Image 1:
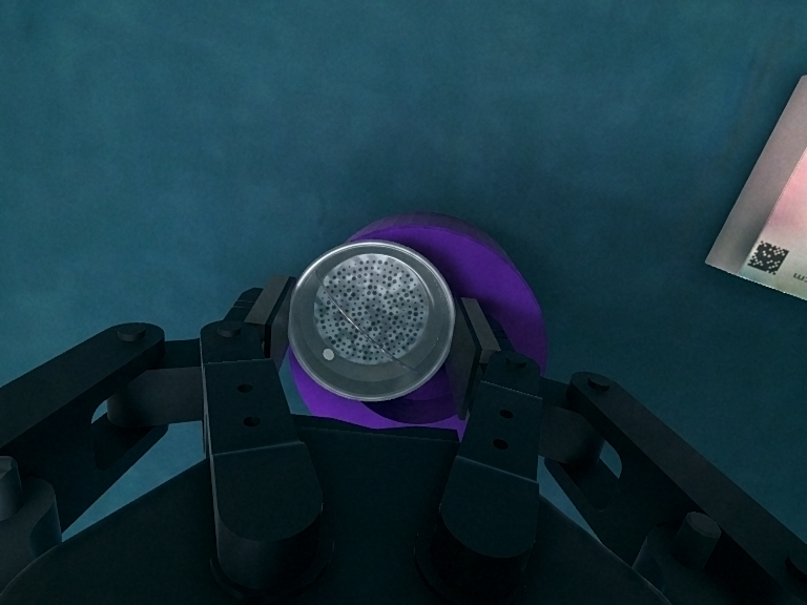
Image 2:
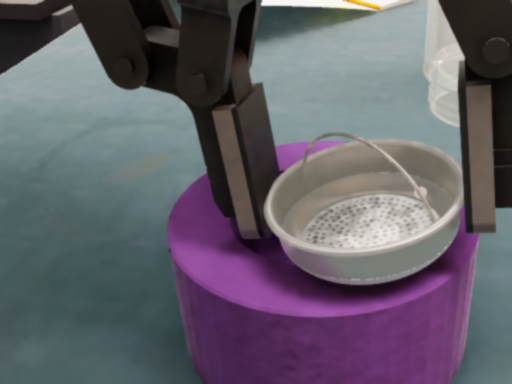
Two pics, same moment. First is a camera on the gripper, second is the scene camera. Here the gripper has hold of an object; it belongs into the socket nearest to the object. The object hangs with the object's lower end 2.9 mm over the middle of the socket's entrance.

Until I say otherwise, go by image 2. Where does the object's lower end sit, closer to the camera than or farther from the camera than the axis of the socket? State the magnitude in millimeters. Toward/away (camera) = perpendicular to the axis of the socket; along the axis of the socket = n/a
Closer, 17.1 mm
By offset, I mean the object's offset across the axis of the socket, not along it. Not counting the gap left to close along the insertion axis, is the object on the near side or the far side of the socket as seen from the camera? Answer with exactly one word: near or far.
near
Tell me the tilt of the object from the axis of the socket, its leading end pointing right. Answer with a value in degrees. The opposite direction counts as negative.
8.5
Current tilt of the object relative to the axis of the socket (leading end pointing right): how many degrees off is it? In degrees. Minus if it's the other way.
8.5
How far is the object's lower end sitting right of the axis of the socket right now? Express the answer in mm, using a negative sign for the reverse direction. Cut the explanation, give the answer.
14.1
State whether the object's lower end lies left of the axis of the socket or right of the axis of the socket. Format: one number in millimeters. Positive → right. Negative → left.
14.1
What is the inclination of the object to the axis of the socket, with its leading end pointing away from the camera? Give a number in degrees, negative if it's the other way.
1.5
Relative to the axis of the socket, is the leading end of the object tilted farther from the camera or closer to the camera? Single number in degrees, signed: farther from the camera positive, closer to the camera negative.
1.5
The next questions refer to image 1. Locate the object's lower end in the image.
(371, 310)
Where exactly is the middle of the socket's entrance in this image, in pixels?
(414, 355)
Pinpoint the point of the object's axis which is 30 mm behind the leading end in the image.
(372, 340)
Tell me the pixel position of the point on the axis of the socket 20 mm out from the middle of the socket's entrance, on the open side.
(411, 380)
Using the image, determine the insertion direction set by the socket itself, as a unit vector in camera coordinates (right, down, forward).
[0.08, -0.28, 0.96]
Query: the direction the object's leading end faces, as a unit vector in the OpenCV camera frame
[-0.07, -0.26, 0.96]
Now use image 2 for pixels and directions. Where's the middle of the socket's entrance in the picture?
(318, 209)
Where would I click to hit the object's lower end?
(369, 235)
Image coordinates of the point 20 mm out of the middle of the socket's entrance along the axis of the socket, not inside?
(316, 149)
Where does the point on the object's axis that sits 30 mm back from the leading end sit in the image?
(353, 138)
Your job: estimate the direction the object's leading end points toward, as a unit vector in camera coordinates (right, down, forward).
[0.23, 0.83, 0.52]
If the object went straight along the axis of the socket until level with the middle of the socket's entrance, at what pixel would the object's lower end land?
(369, 244)
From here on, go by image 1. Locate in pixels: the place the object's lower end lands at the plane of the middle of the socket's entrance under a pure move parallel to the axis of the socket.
(373, 308)
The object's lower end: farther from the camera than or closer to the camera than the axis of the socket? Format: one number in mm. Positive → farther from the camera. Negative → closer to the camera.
-12.6
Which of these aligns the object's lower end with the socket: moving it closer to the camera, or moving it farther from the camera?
Farther
